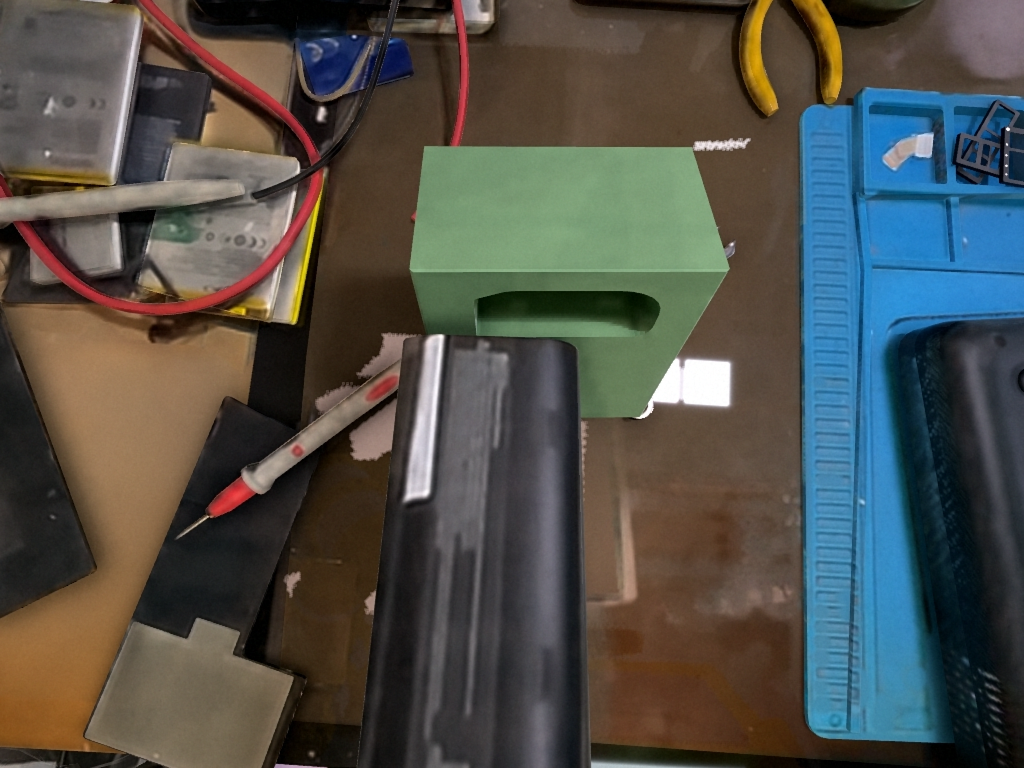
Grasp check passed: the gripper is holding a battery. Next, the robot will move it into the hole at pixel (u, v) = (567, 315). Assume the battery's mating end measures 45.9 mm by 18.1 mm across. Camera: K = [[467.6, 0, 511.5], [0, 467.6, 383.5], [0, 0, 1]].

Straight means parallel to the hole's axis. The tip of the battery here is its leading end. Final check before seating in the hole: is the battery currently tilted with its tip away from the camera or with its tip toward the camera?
It is tilted with its tip 8.9° toward the camera.
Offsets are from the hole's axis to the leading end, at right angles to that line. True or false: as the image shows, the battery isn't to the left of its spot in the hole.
False
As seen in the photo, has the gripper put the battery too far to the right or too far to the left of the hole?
It has put it too far to the left.
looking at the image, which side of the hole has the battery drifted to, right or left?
left
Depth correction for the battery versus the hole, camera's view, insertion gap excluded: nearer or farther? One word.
nearer
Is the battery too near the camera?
No
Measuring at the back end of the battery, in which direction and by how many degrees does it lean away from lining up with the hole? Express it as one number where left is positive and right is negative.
+2.4°
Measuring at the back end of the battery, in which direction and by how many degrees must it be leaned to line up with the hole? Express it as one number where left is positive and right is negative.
-2.4°
